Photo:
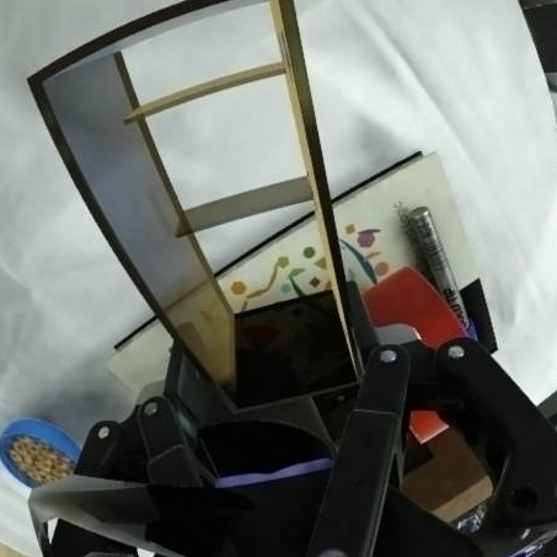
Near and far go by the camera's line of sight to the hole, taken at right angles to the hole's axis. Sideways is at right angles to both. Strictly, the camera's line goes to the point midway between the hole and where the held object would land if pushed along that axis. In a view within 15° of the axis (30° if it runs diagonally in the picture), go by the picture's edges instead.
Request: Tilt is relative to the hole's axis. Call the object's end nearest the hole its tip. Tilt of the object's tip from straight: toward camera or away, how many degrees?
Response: Away, 17°
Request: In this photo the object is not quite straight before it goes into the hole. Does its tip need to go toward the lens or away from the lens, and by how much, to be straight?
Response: Toward the lens, 17°
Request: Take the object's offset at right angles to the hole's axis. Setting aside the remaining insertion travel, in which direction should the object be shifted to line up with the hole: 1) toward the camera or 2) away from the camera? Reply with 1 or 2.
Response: 2
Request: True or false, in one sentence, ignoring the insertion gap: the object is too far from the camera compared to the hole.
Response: False, it is not too far from the camera.
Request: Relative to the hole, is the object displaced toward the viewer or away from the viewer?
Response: Toward the viewer
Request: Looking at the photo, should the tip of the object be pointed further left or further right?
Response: It should be pointed further right.
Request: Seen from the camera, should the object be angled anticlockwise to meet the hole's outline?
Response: Yes
